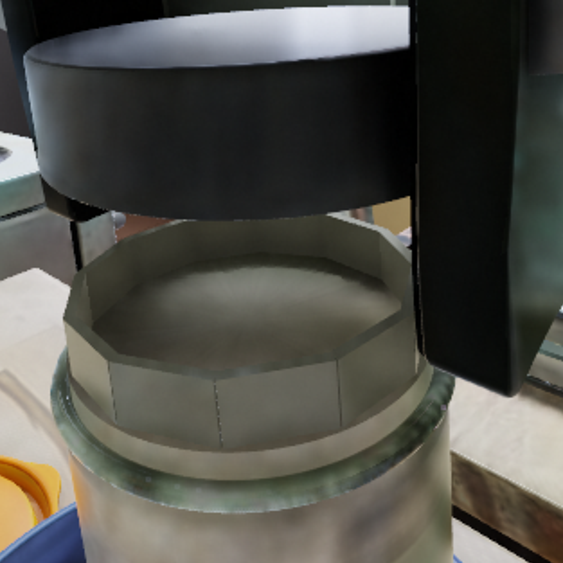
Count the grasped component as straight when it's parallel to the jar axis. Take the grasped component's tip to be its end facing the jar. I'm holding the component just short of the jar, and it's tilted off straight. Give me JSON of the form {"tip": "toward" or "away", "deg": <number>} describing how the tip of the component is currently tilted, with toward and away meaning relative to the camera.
{"tip": "away", "deg": 2.8}
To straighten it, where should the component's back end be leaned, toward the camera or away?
It should be leaned away from the camera.
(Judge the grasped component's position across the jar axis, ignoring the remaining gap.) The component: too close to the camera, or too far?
Too close
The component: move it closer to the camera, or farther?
Farther
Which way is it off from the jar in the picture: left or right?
Right
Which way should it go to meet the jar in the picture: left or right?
Left
